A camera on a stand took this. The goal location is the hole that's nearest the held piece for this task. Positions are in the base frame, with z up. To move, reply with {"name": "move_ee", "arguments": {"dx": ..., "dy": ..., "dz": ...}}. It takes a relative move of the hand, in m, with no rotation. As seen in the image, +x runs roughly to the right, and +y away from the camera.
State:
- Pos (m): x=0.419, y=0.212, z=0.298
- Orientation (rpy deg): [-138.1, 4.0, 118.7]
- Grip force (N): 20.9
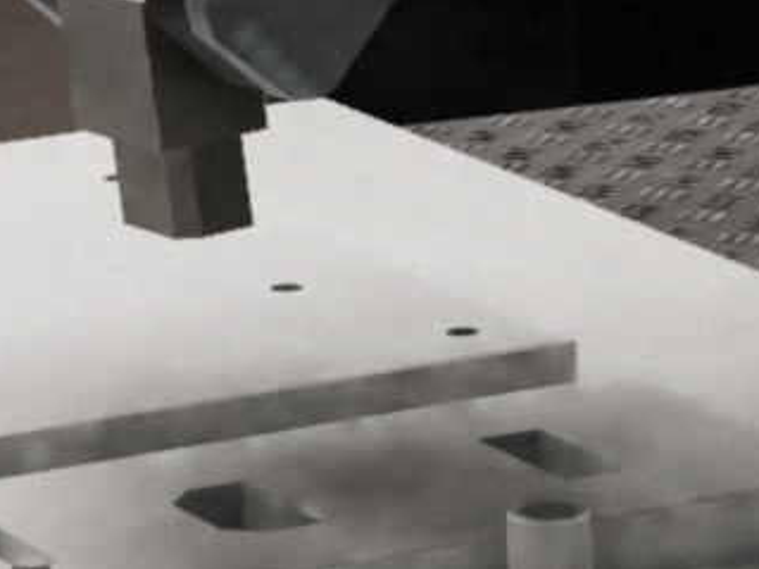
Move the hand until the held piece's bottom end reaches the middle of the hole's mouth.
{"name": "move_ee", "arguments": {"dx": 0.005, "dy": 0.000, "dz": -0.031}}
